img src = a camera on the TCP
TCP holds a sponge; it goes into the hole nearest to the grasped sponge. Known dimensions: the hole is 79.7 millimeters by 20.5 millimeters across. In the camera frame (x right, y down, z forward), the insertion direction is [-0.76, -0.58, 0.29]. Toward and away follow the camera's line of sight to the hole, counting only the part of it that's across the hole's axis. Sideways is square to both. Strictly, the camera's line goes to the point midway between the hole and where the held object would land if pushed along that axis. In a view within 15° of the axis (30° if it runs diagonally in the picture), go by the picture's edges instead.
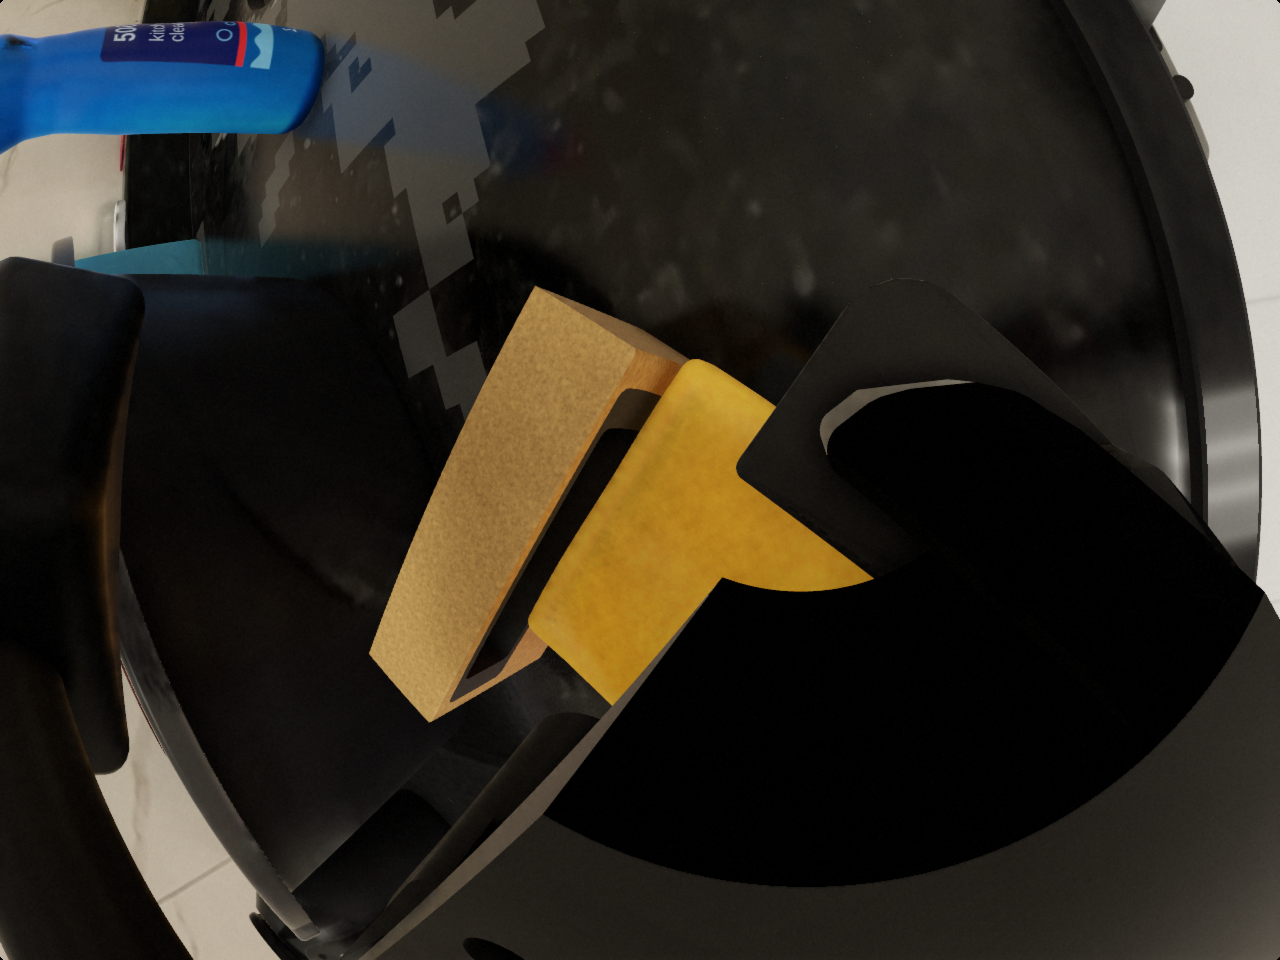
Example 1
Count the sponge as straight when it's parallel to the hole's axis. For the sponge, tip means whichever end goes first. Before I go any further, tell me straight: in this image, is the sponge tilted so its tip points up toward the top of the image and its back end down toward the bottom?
Yes
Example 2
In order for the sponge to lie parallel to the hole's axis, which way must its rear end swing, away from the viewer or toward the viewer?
Away
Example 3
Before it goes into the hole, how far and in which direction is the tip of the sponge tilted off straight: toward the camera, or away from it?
3° away from the camera
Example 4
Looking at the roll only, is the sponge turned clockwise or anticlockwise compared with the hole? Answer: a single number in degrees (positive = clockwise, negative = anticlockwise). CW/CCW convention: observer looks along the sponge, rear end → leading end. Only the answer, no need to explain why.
+1
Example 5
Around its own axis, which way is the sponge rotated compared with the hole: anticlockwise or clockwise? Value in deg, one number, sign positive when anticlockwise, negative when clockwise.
-1
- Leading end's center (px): [614, 498]
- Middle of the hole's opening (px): [546, 564]
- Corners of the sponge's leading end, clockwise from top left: [684, 353], [713, 368], [562, 604], [520, 620]
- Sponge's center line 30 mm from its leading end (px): [709, 576]
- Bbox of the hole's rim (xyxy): [462, 428, 645, 681]
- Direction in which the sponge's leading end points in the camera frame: [-0.73, -0.58, 0.35]
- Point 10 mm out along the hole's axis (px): [576, 590]
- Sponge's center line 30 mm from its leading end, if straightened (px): [712, 574]
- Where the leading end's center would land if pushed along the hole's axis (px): [604, 490]
